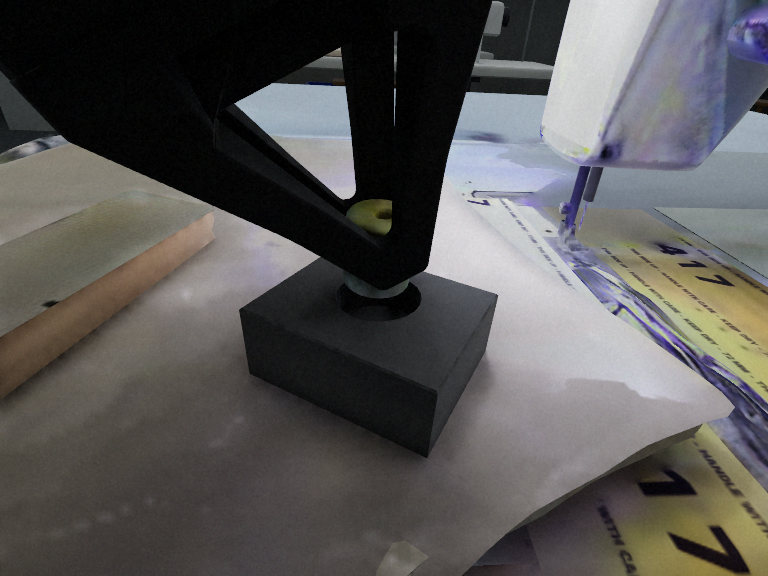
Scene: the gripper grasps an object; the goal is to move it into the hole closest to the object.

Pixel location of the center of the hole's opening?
(378, 295)
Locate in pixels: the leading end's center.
(376, 277)
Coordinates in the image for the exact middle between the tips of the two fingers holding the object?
(387, 259)
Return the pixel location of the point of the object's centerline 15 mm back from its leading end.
(382, 233)
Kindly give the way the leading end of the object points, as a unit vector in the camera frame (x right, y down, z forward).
[-0.13, 0.79, 0.59]
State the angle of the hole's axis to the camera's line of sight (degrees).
57
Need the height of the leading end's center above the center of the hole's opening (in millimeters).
5.5
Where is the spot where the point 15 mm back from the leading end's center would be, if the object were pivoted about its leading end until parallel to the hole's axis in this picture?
(378, 231)
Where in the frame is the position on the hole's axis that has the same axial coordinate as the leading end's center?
(379, 279)
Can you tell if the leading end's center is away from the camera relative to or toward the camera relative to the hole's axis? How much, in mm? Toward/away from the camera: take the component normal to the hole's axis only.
1.2 mm away
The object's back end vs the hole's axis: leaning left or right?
Right
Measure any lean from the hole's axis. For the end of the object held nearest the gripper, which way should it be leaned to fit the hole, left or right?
left
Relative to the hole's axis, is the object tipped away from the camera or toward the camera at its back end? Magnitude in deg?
5 degrees toward
